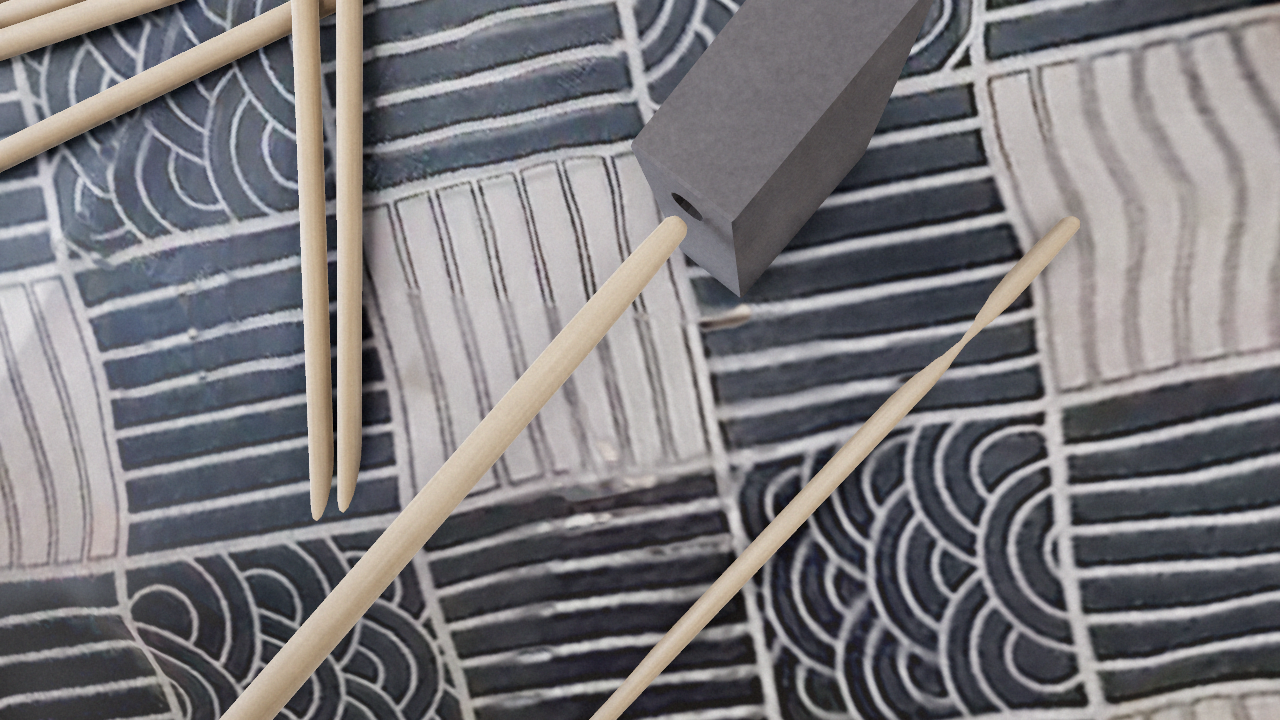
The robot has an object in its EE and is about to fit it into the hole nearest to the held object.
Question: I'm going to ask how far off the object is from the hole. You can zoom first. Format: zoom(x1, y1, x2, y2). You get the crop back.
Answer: zoom(590, 150, 790, 350)
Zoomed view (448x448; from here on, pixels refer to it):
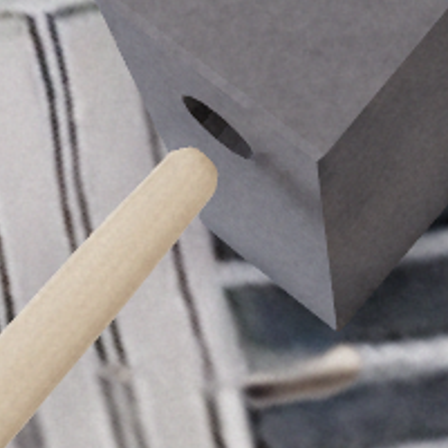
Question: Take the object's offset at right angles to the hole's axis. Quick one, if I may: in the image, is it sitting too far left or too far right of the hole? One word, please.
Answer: right
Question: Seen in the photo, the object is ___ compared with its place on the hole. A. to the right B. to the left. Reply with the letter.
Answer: A
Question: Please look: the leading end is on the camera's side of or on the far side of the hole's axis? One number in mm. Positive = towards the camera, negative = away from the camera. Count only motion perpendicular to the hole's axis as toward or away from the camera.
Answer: 2.1
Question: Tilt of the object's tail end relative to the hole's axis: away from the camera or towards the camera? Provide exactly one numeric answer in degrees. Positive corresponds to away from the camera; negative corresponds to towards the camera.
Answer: -11
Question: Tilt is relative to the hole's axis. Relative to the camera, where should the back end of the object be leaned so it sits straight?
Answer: Away from the camera
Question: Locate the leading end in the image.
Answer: [201, 162]
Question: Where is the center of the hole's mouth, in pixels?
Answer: [218, 128]
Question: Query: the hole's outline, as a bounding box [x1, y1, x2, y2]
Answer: [182, 95, 255, 160]
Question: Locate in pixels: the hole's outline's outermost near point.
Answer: [224, 119]
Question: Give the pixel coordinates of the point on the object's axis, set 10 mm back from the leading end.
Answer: [105, 272]
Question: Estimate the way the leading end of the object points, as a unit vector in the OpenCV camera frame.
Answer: [0.64, -0.76, 0.12]
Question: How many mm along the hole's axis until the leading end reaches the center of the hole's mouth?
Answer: 2.9 mm
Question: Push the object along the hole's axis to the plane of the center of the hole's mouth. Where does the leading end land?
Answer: [229, 128]
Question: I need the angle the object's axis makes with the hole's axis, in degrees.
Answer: 11
